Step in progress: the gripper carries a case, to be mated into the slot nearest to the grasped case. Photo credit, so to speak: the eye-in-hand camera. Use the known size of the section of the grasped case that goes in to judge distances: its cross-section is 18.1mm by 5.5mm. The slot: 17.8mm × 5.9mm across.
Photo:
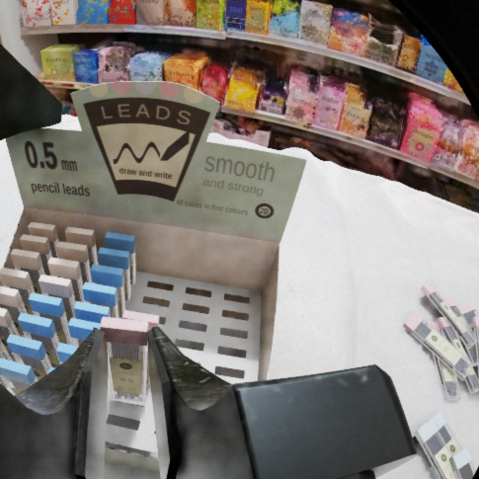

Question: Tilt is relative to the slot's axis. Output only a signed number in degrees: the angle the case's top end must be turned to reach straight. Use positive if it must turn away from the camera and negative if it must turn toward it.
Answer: 2
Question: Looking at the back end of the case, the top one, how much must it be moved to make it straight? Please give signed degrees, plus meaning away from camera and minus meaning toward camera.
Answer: +2°
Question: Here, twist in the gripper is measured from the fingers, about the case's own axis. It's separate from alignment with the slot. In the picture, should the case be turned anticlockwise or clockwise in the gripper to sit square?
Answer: anticlockwise
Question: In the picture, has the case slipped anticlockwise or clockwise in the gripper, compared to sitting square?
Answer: clockwise
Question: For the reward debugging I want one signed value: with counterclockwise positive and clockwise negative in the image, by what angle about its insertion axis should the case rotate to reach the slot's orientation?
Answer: -5°
